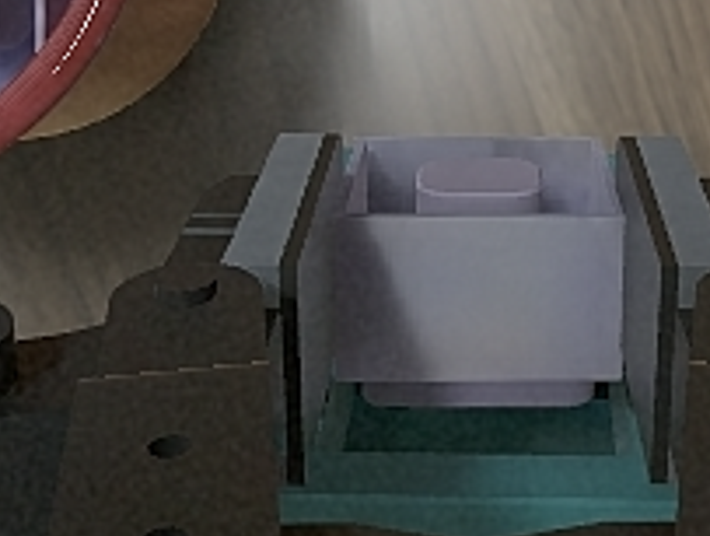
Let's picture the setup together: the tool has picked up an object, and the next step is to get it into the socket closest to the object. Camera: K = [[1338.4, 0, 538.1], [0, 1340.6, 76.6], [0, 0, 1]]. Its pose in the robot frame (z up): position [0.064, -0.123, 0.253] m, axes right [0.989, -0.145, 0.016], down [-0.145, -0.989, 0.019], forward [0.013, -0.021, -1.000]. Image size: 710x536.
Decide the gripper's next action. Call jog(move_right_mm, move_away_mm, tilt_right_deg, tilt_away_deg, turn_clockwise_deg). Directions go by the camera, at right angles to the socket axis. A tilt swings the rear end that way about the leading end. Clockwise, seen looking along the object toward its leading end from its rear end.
jog(0.2, 0.4, 1, -5, 2)

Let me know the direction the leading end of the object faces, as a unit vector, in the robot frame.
[-0.15, -0.97, -0.21]

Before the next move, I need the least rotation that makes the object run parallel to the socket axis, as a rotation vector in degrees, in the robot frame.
[5, -1, -1]

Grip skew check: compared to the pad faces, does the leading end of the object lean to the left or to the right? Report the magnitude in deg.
0°

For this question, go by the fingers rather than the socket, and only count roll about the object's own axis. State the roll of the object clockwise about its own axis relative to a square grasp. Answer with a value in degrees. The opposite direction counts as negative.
0

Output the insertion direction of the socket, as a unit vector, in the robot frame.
[-0.16, -0.94, -0.29]

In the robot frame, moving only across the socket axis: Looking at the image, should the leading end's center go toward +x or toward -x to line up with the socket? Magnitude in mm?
+x, 0.2 mm

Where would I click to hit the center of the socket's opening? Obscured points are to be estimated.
(480, 371)

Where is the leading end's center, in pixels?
(478, 358)

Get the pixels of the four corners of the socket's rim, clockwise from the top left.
(353, 302), (614, 307), (635, 456), (314, 451)

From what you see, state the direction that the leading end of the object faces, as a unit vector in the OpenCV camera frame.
[-0.02, 0.97, 0.23]

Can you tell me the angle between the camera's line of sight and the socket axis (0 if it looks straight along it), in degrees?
60°

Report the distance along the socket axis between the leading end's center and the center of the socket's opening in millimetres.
2.0 mm

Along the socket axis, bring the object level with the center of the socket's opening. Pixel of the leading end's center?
(478, 373)
